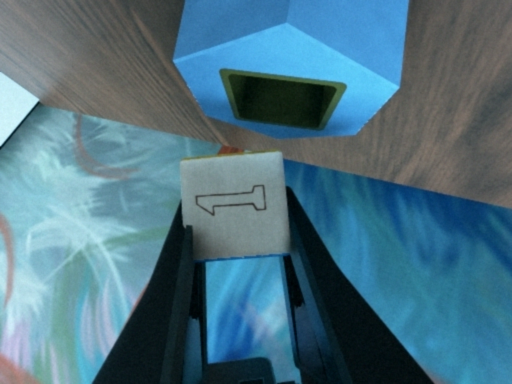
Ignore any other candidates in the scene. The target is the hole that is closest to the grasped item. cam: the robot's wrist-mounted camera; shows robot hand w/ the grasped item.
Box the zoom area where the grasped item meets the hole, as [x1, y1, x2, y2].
[160, 10, 430, 280]
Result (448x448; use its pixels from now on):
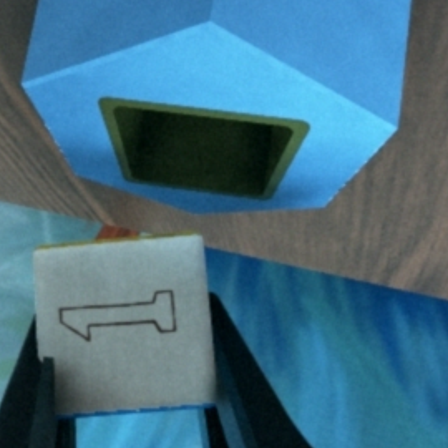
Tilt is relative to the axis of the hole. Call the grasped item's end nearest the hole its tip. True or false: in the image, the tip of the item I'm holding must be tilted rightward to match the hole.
True
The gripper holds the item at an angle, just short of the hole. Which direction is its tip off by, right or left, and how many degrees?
Left, 14.0 degrees
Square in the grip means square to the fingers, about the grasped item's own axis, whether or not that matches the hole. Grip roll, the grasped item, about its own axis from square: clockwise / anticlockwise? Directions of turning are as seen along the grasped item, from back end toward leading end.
Anticlockwise
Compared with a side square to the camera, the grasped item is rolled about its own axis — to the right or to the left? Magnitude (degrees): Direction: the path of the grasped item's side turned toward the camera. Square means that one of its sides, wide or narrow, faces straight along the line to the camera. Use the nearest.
Left, 6.3°
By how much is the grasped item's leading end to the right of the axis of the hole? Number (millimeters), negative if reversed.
-12
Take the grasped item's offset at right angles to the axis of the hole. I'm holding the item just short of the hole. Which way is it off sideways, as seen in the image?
Left.
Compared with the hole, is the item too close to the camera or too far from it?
Too far
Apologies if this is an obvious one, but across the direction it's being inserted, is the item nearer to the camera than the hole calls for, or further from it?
further
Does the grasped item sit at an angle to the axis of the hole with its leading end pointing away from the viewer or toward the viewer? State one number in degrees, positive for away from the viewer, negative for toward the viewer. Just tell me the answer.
-0.7
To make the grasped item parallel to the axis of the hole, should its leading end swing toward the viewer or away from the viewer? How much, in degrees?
Away, 0.7°
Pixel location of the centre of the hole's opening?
(198, 158)
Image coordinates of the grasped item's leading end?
(126, 254)
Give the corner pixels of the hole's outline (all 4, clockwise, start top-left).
(111, 104), (296, 127), (262, 196), (132, 179)
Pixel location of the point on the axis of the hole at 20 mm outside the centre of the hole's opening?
(183, 253)
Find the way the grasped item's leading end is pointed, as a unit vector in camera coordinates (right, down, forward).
[-0.08, -0.99, 0.09]
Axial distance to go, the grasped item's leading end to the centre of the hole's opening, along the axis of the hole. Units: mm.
21 mm
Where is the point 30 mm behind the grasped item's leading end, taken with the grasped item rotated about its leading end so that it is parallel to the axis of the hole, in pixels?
(100, 398)
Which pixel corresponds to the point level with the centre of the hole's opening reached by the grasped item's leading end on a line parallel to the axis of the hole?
(142, 159)
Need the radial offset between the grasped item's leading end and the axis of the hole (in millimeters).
13 mm
